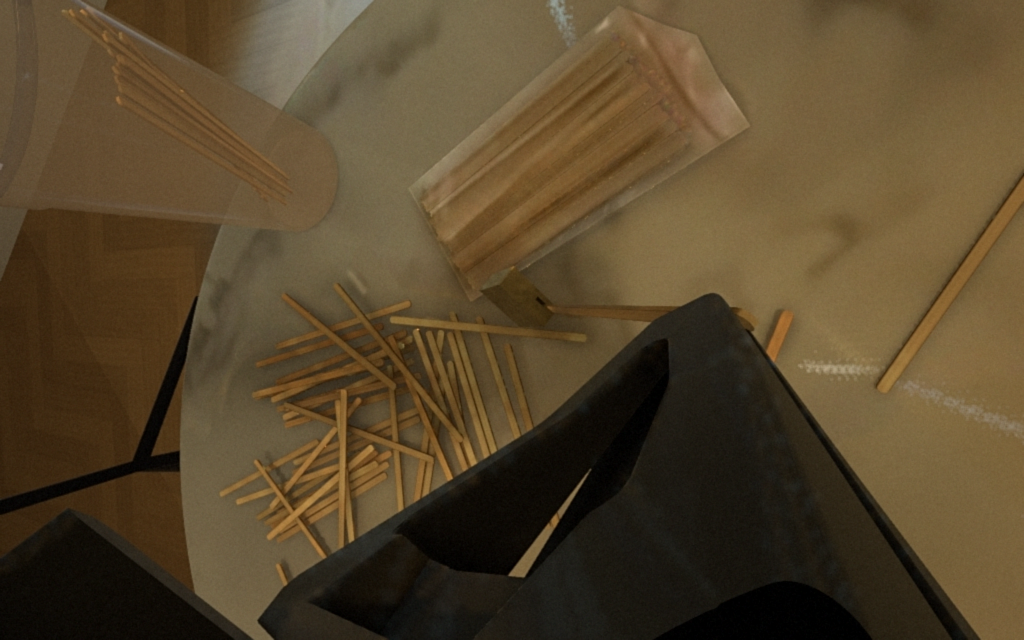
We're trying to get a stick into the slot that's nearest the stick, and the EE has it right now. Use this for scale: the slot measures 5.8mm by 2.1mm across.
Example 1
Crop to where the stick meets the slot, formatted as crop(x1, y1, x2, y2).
crop(520, 270, 620, 370)
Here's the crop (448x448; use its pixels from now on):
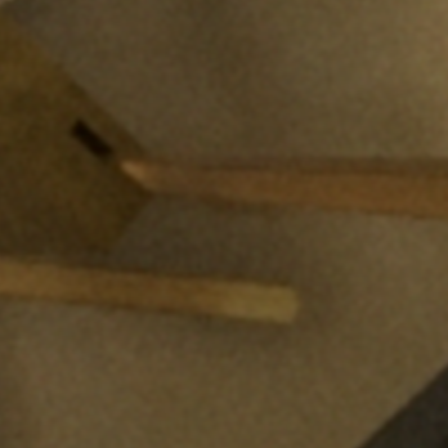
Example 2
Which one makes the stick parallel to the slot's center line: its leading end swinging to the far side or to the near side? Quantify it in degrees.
Near side, 13°
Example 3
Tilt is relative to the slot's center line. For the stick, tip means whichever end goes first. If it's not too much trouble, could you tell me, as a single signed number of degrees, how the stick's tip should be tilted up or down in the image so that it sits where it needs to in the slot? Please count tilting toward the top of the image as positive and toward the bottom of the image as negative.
-2°
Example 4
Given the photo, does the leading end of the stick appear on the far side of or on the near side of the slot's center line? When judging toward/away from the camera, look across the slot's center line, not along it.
Far side
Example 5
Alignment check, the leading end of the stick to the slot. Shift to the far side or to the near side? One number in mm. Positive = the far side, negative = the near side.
-4
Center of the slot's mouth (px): [92, 142]
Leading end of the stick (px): [137, 172]
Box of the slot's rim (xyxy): [67, 117, 117, 167]
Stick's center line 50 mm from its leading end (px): [292, 181]
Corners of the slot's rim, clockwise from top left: [79, 117], [117, 152], [105, 167], [67, 132]
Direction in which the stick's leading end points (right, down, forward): [-0.16, -0.04, 0.99]
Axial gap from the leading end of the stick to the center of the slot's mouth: 1 mm
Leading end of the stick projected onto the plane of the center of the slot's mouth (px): [133, 173]
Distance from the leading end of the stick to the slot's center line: 6 mm
